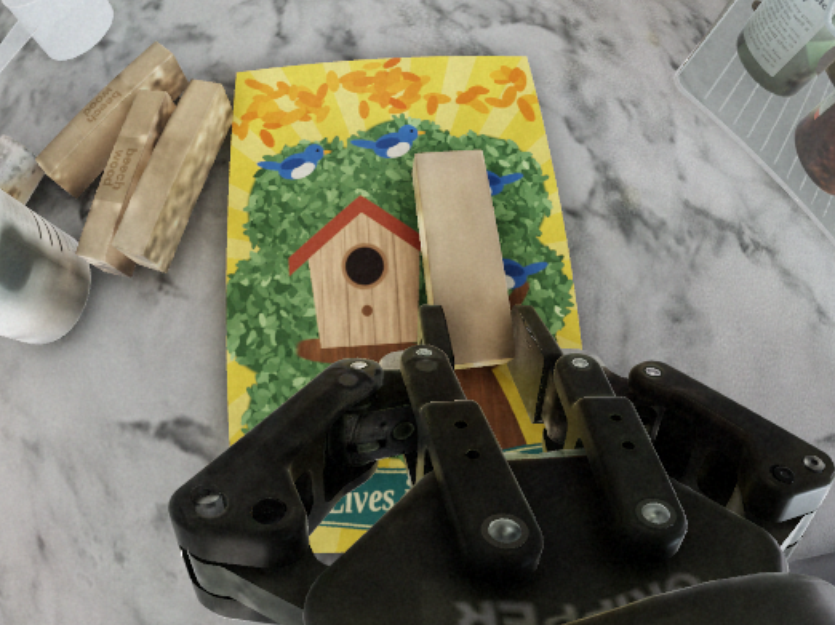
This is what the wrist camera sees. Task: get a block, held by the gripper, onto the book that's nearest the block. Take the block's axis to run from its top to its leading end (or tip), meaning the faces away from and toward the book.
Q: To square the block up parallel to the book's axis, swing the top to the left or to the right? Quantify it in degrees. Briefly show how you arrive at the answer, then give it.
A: Leading end at (457, 263)
10 mm back along its center line: (461, 253)
If it were straight, that would be at (461, 254)
The difference has a component of 0.4 px to the right
At about 2.97 px/mm, that's 0.4 / 2.97 = 0.1 mm
Its top leans asin(0.1 / 10) = 1° that way, so its leading end points to the left
Answer: 1° left
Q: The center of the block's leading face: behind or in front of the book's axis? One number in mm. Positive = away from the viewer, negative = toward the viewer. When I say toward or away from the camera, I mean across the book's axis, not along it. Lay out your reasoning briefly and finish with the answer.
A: Leading end at (457, 263), book at (400, 273)
Gap along the axis ≈ 5.2 mm
Pushed straight on, it lands at (455, 267)
Its miss has a component of 20.4 px away from the viewer
Scale that way ≈ 2.65 px/mm
Offset = 20.4 / 2.65 = 7.7 mm
Answer: +7.7
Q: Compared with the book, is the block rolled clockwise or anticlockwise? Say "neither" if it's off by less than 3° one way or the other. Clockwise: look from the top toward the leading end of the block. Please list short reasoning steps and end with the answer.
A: Across its leading end, its midline runs from (422, 266) to (490, 261)
Matched to the book, that would run from (422, 265) to (490, 261)
So it's rolled about 1° anticlockwise
Answer: neither
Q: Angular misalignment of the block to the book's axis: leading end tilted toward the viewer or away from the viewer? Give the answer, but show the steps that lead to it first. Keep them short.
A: Leading end at (457, 263)
10 mm back along its center line: (461, 253)
If it were straight, that would be at (461, 254)
The difference has a component of 1.3 px away from the viewer
At about 2.8 px/mm, that's 1.3 / 2.8 = 0.5 mm
Its top leans asin(0.5 / 10) = 3° that way, so its leading end points toward the viewer
Answer: toward
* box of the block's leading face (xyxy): [411, 169, 505, 371]
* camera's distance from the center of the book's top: 19.1 cm
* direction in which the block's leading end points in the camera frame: [-0.02, 0.28, 0.96]
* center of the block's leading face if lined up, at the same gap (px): (401, 269)
